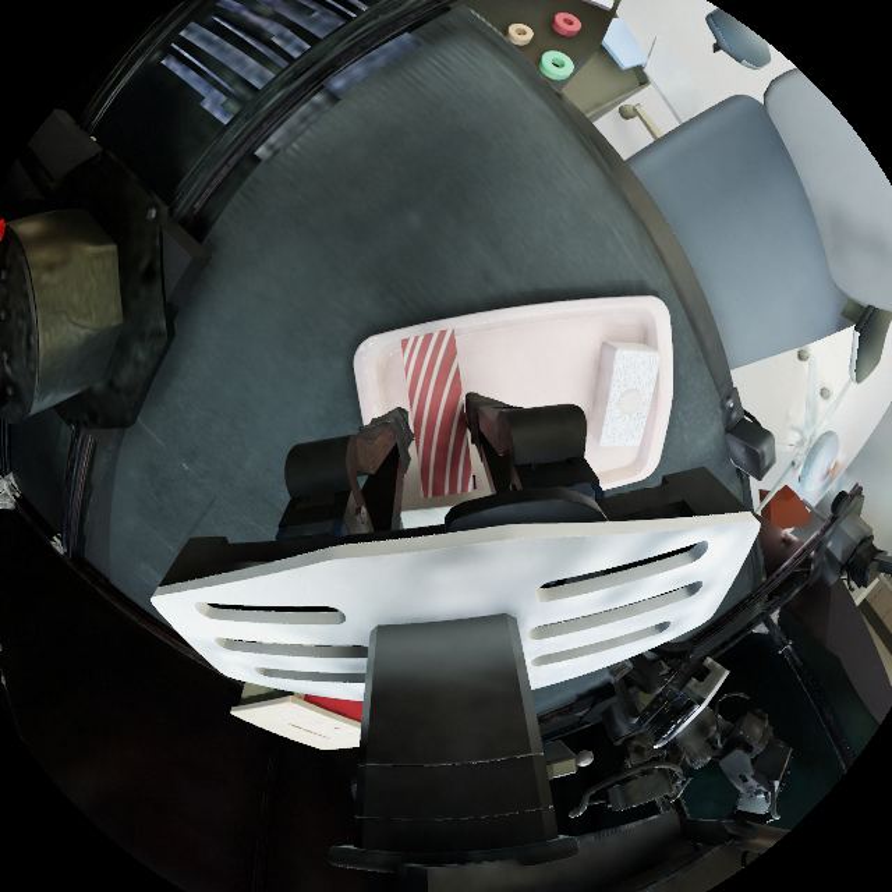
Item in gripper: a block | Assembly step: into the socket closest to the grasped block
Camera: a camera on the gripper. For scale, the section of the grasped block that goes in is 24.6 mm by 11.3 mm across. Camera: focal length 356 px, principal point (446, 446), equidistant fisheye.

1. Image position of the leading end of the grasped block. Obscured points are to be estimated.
(448, 491)

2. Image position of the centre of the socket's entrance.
(451, 484)

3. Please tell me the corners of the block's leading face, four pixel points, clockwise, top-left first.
(424, 491), (472, 484), (474, 491), (424, 498)

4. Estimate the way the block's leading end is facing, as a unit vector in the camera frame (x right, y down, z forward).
[0.14, 0.97, 0.20]

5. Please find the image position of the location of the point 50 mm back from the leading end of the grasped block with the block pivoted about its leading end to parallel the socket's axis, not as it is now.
(435, 395)

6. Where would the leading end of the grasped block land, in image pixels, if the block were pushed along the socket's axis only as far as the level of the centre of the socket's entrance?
(450, 501)

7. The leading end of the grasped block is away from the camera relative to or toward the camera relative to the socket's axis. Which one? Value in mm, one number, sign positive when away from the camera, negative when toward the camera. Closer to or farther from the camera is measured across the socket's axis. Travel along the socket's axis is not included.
-14

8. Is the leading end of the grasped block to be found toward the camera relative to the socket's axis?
yes

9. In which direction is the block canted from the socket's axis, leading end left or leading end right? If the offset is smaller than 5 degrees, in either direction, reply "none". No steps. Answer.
none

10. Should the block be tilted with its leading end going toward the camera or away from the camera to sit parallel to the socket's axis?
away

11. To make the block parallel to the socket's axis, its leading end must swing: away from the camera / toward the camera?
away

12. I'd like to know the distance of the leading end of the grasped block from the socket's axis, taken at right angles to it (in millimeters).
14 mm
